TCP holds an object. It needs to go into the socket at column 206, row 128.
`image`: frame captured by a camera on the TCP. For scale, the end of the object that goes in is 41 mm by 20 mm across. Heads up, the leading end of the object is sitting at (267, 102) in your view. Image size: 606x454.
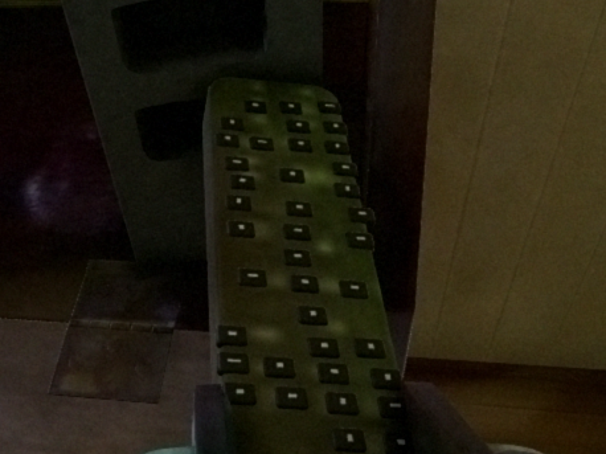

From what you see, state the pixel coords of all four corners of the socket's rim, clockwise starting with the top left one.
(132, 107), (271, 90), (275, 148), (146, 163)

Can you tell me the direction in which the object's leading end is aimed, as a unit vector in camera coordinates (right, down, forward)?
[-0.02, -0.78, 0.63]

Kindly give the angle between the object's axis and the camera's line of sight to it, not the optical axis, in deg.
37

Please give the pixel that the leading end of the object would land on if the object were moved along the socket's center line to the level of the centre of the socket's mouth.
(266, 98)

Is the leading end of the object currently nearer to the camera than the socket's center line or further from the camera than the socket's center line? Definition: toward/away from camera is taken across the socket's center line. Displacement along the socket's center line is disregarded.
Nearer

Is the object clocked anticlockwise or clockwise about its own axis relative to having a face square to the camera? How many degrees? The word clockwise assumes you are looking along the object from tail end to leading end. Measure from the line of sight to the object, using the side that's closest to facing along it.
18 degrees clockwise

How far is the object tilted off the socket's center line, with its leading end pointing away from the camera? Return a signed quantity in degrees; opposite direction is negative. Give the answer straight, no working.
1

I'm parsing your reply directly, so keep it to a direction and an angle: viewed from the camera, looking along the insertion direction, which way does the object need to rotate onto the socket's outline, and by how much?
counterclockwise 15°

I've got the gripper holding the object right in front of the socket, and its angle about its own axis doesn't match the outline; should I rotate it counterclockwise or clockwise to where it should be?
Rotate it 15° counterclockwise.

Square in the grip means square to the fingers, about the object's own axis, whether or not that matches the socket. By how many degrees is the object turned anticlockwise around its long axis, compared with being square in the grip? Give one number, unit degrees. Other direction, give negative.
-6

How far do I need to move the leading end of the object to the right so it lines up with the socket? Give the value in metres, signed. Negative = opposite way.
-0.0206
